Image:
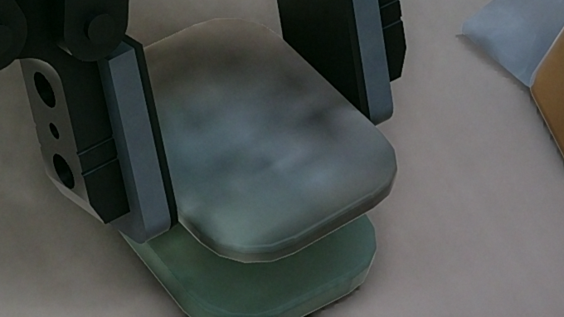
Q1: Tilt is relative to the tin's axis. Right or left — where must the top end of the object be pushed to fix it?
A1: It must be pushed to the right.
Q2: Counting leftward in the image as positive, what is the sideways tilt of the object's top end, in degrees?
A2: 10.0°
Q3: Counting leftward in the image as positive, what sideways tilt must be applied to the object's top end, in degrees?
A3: -10.0°
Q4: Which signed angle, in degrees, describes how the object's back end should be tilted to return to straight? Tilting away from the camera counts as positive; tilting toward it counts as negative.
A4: -1.9°
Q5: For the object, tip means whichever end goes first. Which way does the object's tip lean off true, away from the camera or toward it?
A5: Toward
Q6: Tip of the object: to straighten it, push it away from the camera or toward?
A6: Away
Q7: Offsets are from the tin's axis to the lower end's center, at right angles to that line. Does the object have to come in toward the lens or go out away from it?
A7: out
